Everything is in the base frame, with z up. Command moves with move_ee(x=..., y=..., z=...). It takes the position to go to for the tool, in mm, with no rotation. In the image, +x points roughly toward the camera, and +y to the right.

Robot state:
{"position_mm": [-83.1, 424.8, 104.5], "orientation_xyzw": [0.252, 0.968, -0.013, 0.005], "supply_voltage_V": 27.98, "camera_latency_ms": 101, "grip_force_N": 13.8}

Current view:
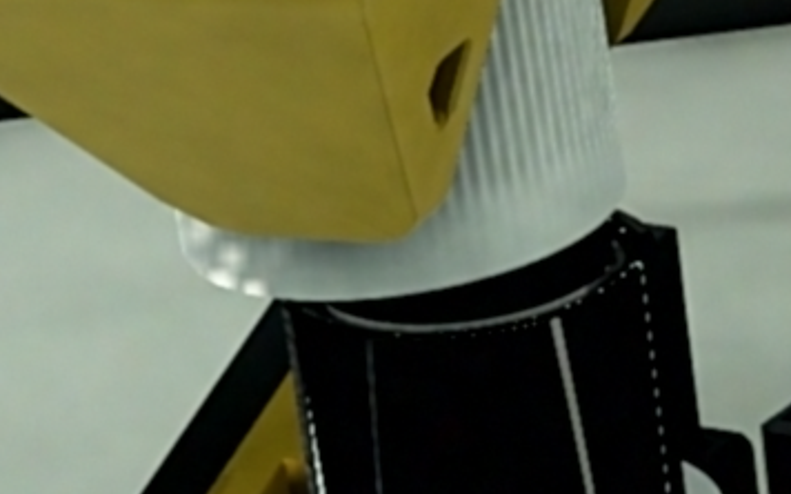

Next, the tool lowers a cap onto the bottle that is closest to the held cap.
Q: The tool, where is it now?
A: [-83.1, 424.8, 104.5]

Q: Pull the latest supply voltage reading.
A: 27.98 V

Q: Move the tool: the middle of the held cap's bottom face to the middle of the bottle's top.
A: move_ee(x=-84.3, y=428.2, z=100.0)
